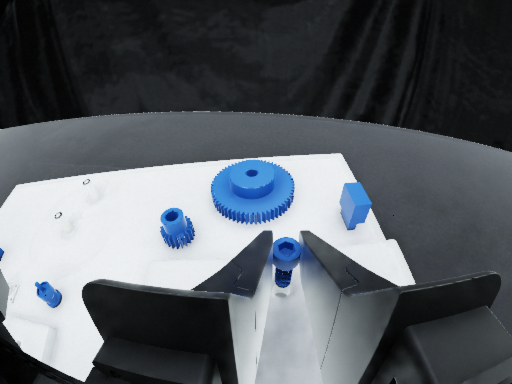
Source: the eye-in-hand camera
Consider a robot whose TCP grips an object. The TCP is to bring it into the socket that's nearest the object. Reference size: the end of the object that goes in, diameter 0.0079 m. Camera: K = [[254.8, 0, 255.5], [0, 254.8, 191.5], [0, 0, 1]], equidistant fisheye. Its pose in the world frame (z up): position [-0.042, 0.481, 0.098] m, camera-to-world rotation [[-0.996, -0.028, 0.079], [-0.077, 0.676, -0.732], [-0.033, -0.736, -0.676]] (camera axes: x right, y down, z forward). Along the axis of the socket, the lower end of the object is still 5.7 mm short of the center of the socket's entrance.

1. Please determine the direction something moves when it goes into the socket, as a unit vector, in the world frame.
[0.00, 0.00, -1.00]
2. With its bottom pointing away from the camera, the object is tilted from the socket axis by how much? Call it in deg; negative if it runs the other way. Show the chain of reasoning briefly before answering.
If it were straight, the object would be seen about 28° from end-on
It's seen about 29° from end-on
Its top leans 29 - 28 = 1° away from the camera, so its bottom points toward the camera
Answer: -1
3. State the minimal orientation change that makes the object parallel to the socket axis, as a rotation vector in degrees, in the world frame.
[-1, 1, 0]
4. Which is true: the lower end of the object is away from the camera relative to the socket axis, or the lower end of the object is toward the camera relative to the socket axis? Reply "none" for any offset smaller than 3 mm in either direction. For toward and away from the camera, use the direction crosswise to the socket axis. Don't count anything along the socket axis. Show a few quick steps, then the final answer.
Bottom at x=282, y=280, socket at x=281, y=289
Gap along the axis ≈ 5.7 mm
Pushed straight in, it lands at x=281, y=285
Its miss has a component of 3.6 px away from the camera
Scale that way ≈ 1.73 px/mm
Offset = 3.6 / 1.73 = 2.1 mm
Answer: none
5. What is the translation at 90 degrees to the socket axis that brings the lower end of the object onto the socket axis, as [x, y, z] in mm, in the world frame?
[0.2, 2.1, 0.0]
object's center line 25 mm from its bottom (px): x=286, y=252
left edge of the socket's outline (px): x=272, y=288
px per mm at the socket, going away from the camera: 1.7
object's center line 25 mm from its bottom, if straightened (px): x=285, y=253
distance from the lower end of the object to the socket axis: 2.1 mm
